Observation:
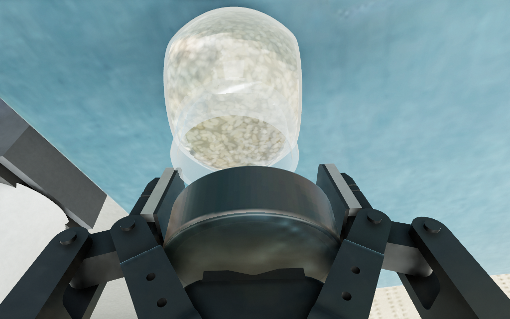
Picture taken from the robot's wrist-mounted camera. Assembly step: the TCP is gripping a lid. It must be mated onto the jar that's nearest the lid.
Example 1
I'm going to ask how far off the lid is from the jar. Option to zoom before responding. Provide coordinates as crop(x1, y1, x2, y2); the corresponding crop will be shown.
crop(110, 29, 400, 319)
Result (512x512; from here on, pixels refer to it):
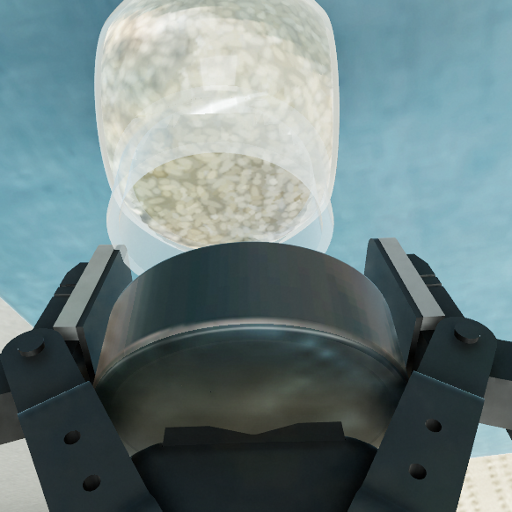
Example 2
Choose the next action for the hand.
Swing the lid's back end 4° farther from the camera, pivoting on its leading end. Move the lid 0.0073 m left and 0.0058 m closer to the camera. Then push it straight on.
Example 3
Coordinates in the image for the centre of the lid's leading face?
[251, 341]
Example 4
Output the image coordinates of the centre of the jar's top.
[221, 234]
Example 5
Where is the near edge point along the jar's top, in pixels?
[218, 140]
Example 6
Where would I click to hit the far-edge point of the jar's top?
[223, 301]
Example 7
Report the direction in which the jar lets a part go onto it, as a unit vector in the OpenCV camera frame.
[-0.03, -0.71, 0.70]
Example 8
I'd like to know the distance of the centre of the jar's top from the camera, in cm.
12.8 cm
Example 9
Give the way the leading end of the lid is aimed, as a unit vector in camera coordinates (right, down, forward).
[-0.02, -0.66, 0.75]
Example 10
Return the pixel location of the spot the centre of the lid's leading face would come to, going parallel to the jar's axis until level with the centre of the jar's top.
[248, 249]
